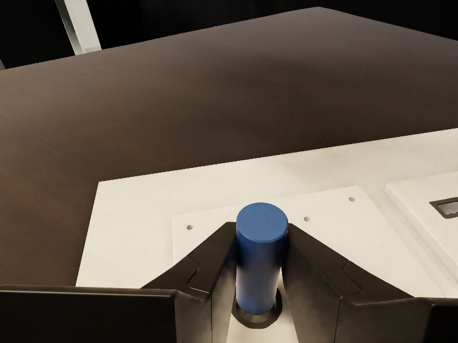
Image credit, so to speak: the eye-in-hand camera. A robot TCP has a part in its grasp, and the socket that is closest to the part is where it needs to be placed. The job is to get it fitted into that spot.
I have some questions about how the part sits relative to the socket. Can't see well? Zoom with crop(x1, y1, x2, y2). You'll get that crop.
crop(180, 193, 330, 343)
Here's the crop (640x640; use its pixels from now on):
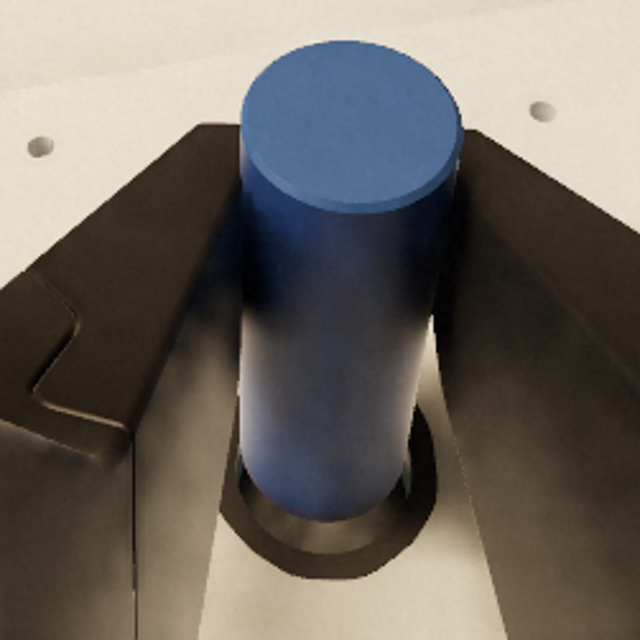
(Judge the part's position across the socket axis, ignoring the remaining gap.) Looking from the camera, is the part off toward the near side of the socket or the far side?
Far side
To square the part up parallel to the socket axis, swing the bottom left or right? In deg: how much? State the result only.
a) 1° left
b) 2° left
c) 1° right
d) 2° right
d
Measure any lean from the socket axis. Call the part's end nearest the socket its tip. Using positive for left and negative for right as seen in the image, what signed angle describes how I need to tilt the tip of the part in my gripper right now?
-2°
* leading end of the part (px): (322, 440)
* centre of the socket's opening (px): (323, 462)
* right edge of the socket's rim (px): (412, 469)
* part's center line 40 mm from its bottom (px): (344, 192)
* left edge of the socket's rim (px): (234, 455)
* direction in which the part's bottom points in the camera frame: [0.02, 0.76, 0.66]
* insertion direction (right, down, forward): [0.04, 0.76, 0.65]
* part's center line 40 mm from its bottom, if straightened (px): (330, 192)
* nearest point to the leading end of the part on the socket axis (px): (323, 457)
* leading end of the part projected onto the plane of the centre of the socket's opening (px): (321, 446)
